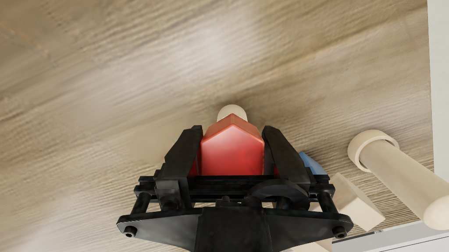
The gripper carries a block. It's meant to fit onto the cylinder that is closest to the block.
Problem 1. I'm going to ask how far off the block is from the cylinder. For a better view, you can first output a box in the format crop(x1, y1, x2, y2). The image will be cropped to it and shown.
crop(190, 90, 290, 190)
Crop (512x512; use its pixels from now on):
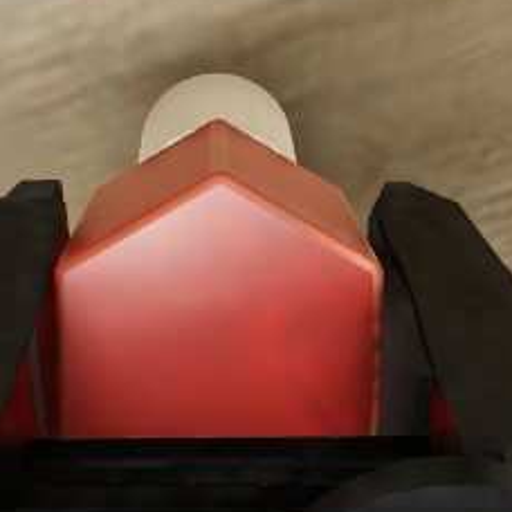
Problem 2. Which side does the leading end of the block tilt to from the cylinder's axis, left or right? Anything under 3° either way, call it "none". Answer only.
none
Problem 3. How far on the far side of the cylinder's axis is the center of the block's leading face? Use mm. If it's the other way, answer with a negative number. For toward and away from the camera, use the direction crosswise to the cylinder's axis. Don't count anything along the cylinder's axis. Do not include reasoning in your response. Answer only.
+2
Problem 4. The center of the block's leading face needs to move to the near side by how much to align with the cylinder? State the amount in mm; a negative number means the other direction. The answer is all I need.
+2
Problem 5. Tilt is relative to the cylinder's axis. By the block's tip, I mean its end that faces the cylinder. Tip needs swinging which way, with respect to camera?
Toward the camera.
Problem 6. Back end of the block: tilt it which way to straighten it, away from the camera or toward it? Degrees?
Away from the camera, 10.4°
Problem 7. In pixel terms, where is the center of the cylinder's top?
(217, 207)
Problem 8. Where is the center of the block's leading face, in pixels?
(217, 261)
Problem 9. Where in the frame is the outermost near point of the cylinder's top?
(216, 125)
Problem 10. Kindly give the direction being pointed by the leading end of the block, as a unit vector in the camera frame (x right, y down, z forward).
[0.03, -0.22, 0.98]
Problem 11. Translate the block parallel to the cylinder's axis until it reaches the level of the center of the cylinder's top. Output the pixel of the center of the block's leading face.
(216, 215)
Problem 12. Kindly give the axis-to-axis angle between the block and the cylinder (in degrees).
10.4°
